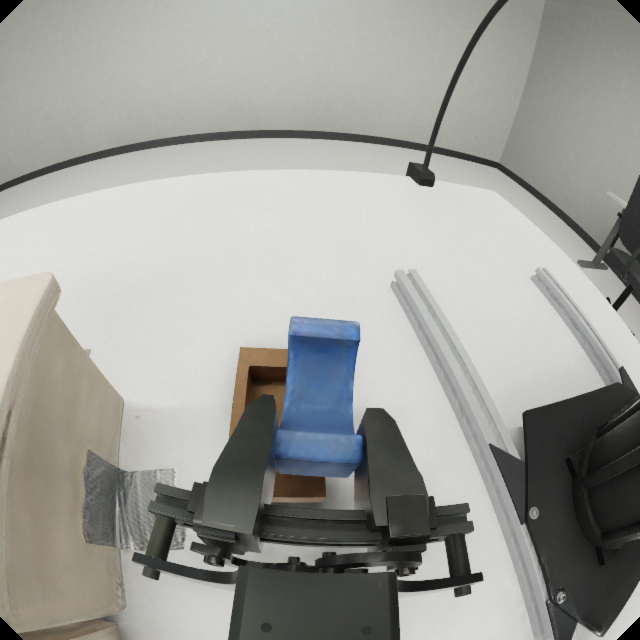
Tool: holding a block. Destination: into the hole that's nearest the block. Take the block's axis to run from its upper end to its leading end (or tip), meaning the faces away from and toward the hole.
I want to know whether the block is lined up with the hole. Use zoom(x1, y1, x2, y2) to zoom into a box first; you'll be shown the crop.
zoom(230, 330, 450, 550)
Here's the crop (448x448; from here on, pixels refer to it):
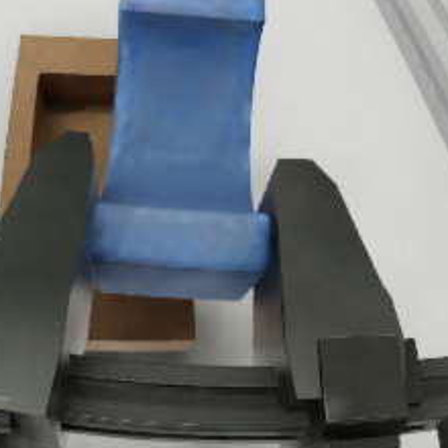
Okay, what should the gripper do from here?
Tilt the block's upper end 2.0° right and 2.6° away from the camera, pivoting on its leading end. Twist it 5.0° counterclockwise, as seen from its upper end. Shift the block 21.4 mm left and 7.1 mm away from the camera. Then guide it straight in.
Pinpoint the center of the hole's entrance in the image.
[87, 173]
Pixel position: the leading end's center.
[177, 165]
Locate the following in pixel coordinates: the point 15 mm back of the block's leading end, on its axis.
[182, 137]
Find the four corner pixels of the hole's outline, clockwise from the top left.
[38, 72], [145, 76], [148, 288], [19, 284]
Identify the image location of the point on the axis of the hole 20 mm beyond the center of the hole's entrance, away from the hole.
[84, 139]
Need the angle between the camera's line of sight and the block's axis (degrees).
21.9°
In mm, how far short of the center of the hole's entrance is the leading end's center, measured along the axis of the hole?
25.1 mm
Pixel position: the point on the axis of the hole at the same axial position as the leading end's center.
[83, 129]
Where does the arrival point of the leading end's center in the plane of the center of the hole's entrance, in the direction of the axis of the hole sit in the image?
[168, 204]
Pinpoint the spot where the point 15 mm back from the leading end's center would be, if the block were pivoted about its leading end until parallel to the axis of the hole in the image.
[185, 134]
